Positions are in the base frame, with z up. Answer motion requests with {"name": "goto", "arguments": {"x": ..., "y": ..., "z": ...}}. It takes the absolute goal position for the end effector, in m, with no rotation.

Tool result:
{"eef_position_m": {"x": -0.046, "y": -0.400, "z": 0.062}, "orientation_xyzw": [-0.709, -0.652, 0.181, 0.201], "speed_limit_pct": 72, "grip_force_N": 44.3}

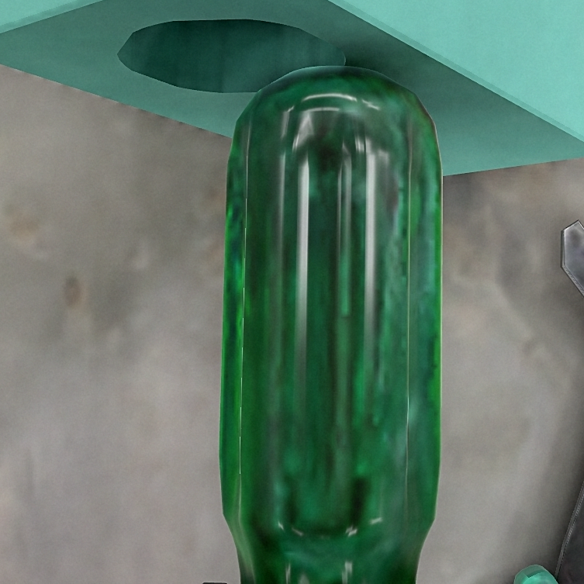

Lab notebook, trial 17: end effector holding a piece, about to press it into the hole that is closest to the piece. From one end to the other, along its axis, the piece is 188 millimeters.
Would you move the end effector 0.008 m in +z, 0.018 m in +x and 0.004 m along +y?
{"name": "goto", "arguments": {"x": -0.028, "y": -0.396, "z": 0.070}}
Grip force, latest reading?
44.3 N
